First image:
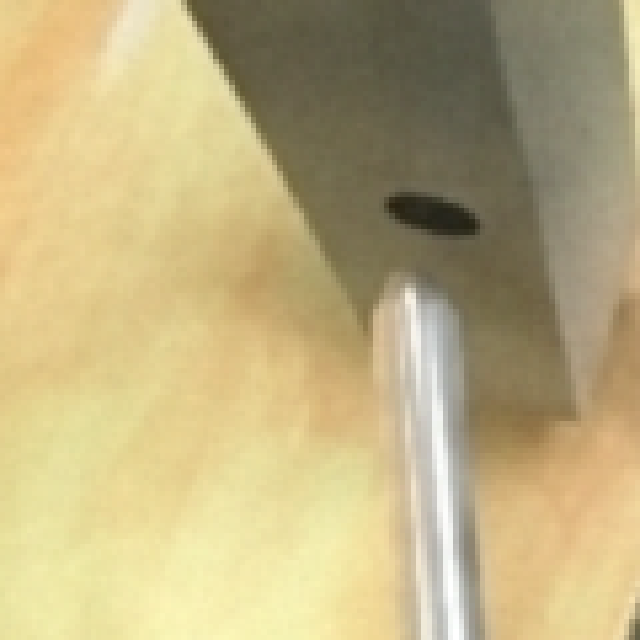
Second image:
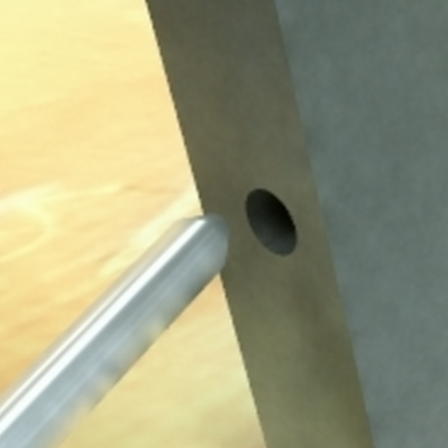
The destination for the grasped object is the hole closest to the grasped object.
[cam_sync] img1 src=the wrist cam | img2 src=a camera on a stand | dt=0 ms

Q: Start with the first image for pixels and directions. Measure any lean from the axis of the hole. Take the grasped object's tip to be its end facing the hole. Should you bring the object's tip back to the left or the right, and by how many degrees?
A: The right, 19°
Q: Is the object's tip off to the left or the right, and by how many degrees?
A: The left, 19°
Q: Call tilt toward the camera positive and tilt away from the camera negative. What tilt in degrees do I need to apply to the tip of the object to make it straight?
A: +2°
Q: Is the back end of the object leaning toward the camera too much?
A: Yes
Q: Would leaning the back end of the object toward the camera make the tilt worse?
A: Yes
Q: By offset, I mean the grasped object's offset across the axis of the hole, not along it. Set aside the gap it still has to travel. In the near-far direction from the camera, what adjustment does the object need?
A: Move it farther from the camera.
